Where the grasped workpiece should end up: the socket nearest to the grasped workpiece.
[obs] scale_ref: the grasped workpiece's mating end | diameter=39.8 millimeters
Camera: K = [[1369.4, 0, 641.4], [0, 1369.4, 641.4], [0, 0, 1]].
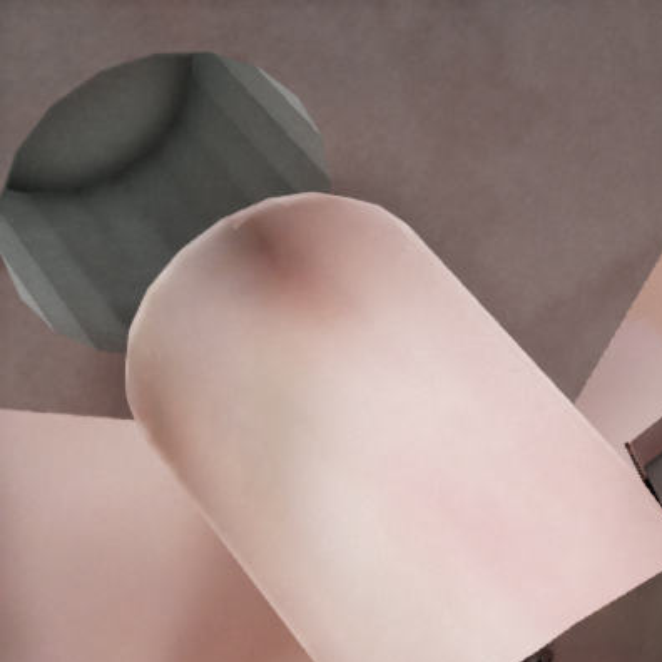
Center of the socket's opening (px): (175, 215)
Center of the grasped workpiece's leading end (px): (267, 318)
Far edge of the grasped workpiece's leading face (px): (324, 389)
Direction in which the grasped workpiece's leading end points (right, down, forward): [-0.62, -0.72, 0.31]
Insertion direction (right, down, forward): [-0.59, -0.68, 0.44]
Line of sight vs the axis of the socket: 39 degrees
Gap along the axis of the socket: 15.9 mm
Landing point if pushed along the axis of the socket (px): (207, 244)
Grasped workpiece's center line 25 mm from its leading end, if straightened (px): (372, 447)
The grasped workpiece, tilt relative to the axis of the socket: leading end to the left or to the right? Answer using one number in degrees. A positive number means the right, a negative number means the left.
-1
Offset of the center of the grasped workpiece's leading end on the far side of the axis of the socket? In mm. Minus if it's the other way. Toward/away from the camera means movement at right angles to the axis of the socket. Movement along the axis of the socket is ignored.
+6.2
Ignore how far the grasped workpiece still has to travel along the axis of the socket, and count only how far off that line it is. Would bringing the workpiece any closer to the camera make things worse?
No
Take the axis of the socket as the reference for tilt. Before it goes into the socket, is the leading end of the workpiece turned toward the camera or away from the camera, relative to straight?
toward
